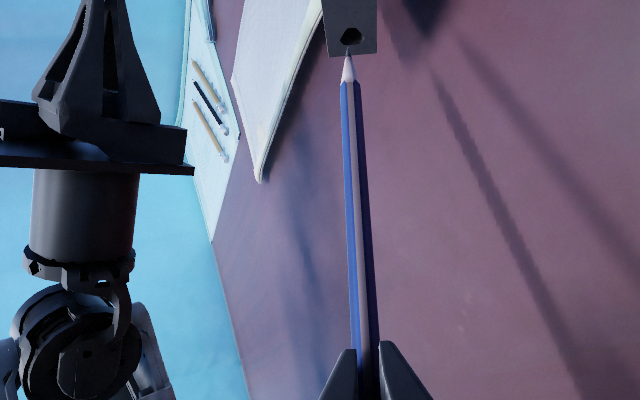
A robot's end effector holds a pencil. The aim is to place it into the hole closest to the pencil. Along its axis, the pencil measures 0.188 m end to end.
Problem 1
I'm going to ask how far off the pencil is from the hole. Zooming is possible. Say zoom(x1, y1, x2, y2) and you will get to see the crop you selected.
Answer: zoom(270, 0, 390, 120)
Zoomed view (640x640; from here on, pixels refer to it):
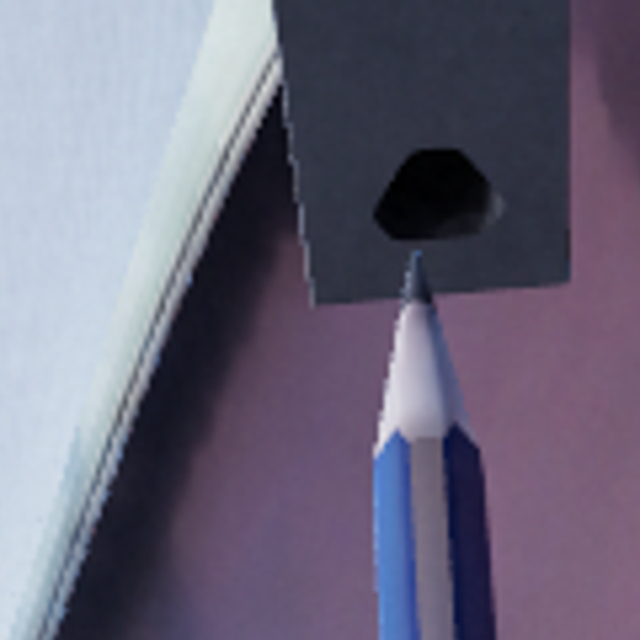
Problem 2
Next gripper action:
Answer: Swing the pencil's back end 4.6 degrees to the far side, pivoting on its leading end. Move the pencil 1.8 mm right and 2.4 mm to the far side. Then push it straight in.
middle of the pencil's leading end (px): (414, 253)
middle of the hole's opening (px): (437, 199)
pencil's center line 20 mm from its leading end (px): (427, 471)
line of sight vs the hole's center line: 45.4 degrees
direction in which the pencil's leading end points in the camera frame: [-0.01, -0.86, 0.50]
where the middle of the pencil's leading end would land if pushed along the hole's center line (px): (411, 176)
